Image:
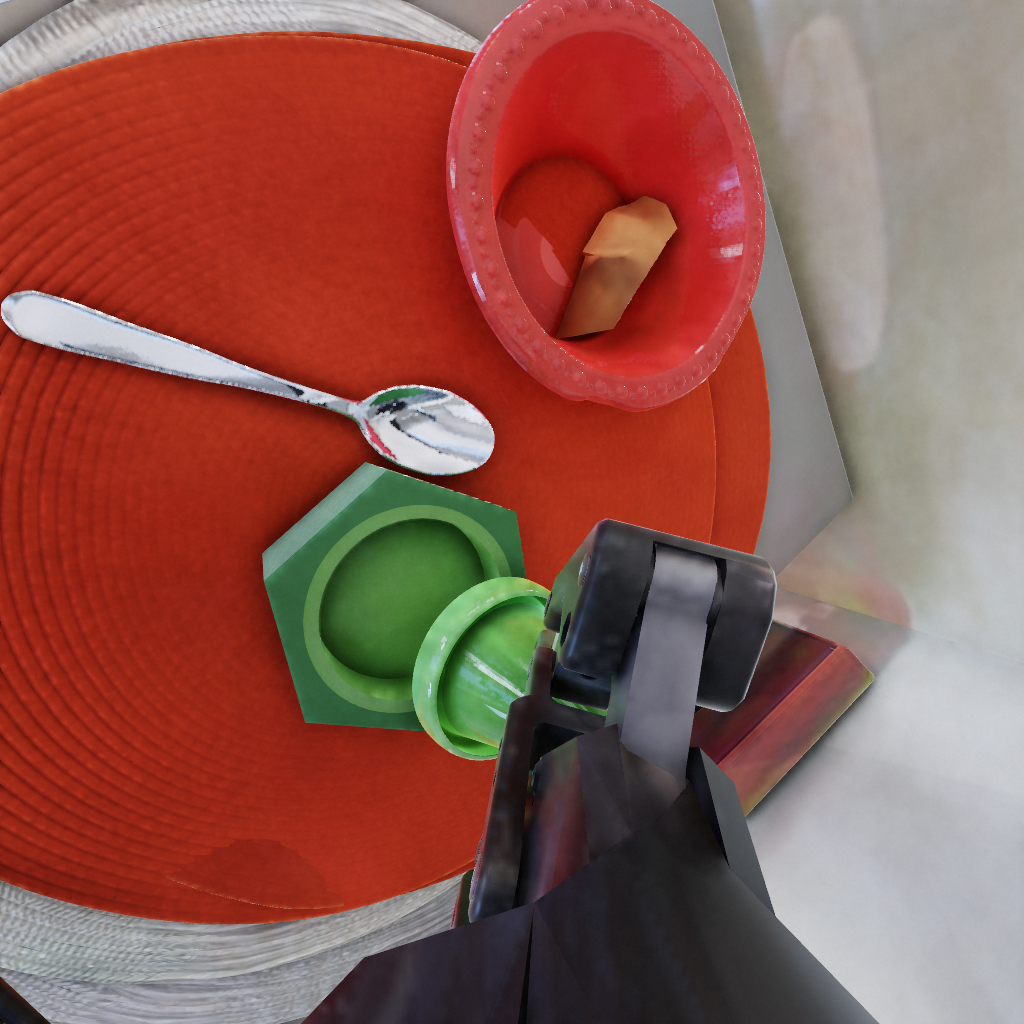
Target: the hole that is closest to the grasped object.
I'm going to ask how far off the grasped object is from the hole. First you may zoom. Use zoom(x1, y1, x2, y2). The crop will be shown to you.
zoom(200, 380, 750, 930)
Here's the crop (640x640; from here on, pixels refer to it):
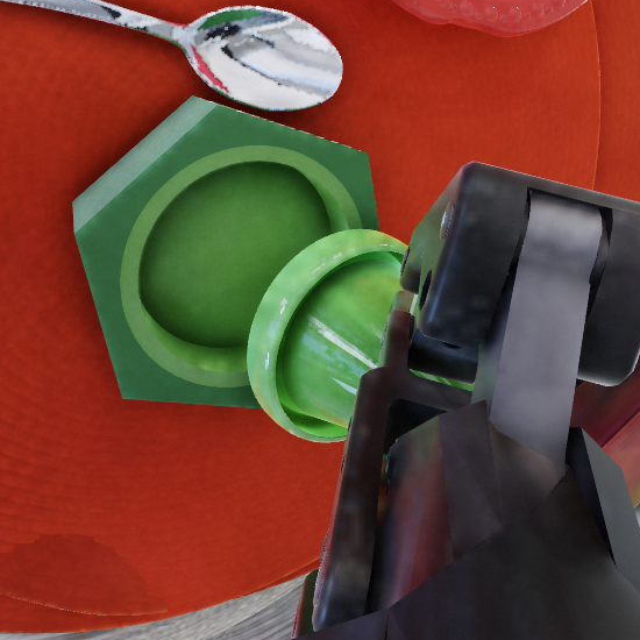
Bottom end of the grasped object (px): (341, 328)

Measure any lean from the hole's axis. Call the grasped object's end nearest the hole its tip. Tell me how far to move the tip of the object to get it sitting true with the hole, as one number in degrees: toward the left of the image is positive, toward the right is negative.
-8.6°

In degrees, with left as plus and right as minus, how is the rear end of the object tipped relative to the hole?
-8.6°
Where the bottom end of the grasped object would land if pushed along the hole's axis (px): (328, 315)
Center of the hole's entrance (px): (253, 268)

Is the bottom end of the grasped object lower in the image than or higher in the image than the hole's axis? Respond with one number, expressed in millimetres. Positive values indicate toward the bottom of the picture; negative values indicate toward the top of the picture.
21.9

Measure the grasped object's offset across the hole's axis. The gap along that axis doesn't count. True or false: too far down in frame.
True
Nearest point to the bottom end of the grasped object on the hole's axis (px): (262, 279)
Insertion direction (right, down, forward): [-0.44, -0.16, 0.88]
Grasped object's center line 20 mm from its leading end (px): (376, 355)
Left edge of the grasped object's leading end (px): (244, 359)

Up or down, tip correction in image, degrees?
Down 2.4°
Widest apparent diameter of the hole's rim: 226 px
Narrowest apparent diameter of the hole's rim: 198 px
